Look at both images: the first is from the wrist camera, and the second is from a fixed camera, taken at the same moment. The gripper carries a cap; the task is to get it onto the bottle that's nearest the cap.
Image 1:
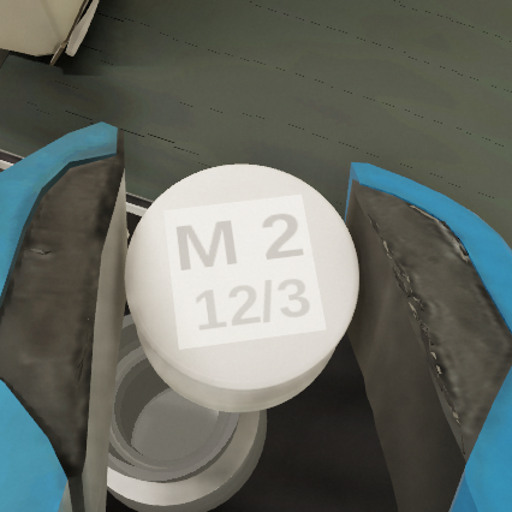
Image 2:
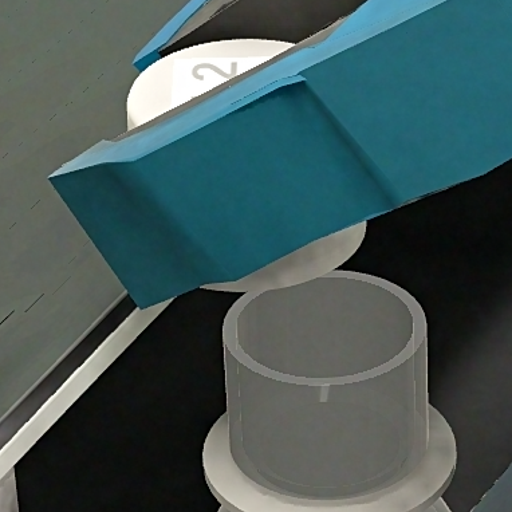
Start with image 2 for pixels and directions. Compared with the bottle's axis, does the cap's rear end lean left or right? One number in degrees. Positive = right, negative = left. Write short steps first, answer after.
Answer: Leading end at (247, 226)
10 mm back along its center line: (245, 177)
If it were straight, that would be at (245, 177)
The difference has a component of 0.6 px right
At about 5.76 px/mm, that's 0.6 / 5.76 = 0.1 mm
Its rear end leans asin(0.1 / 10) = 1° that way, so its leading end points left
Answer: 1

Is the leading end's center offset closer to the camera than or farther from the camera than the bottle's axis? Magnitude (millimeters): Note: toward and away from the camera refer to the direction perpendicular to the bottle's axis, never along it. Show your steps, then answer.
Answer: Leading end at (247, 226), bottle at (324, 326)
Gap along the axis ≈ 9.1 mm
Pushed straight on, it lands at (250, 269)
Its miss has a component of 60.1 px farther from the camera
Scale that way ≈ 3.21 px/mm
Offset = 60.1 / 3.21 = 18.7 mm
Answer: 18.7 mm farther
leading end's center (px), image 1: (238, 307)
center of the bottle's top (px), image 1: (158, 390)
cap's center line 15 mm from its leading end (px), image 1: (240, 287)
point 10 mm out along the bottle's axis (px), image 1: (153, 383)
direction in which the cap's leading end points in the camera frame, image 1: [-0.04, 0.35, 0.94]
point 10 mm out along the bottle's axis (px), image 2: (322, 277)
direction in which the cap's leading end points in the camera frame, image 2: [0.03, 0.85, 0.52]
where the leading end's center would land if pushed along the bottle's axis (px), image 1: (237, 317)
